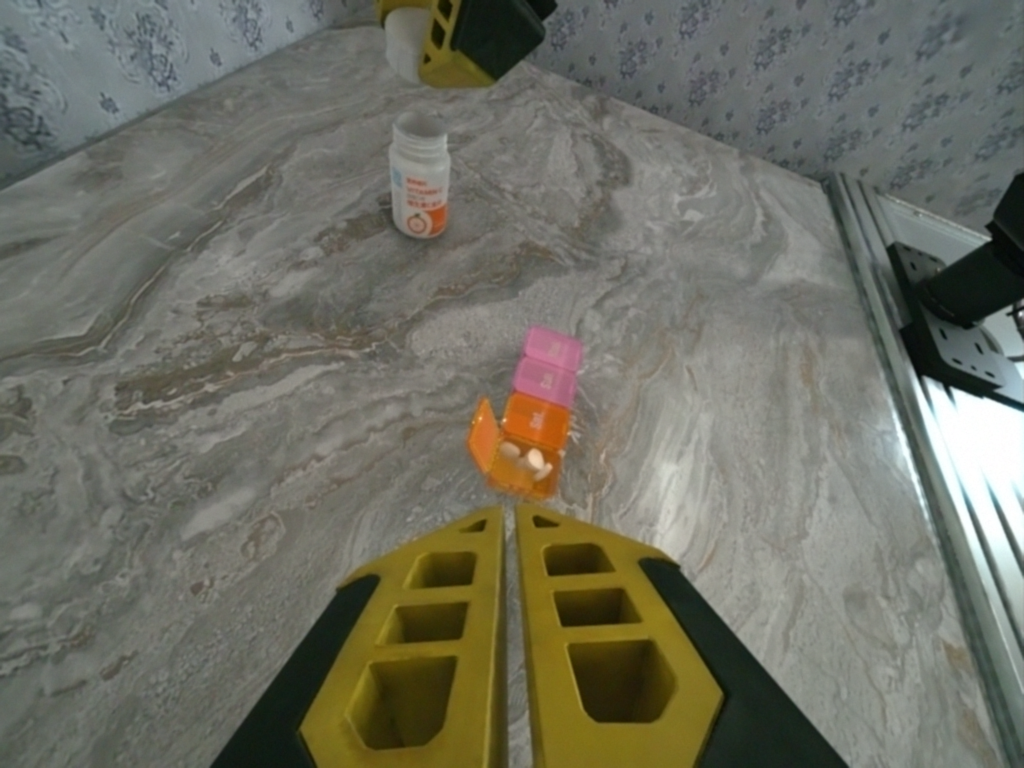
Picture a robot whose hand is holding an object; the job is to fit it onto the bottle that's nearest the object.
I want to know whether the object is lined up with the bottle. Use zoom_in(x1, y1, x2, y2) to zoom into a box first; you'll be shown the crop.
zoom_in(310, 0, 480, 170)
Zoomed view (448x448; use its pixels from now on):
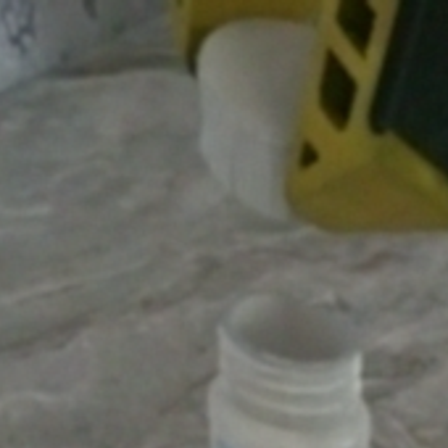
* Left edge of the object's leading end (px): [200, 137]
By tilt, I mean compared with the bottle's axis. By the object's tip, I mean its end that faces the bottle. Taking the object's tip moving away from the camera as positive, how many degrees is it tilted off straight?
11°
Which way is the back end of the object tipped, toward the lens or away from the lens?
Toward the lens
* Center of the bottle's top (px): [291, 327]
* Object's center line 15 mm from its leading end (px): [297, 83]
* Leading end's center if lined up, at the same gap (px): [292, 161]
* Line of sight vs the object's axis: 58°
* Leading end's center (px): [295, 160]
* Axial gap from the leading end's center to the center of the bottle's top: 35.0 mm
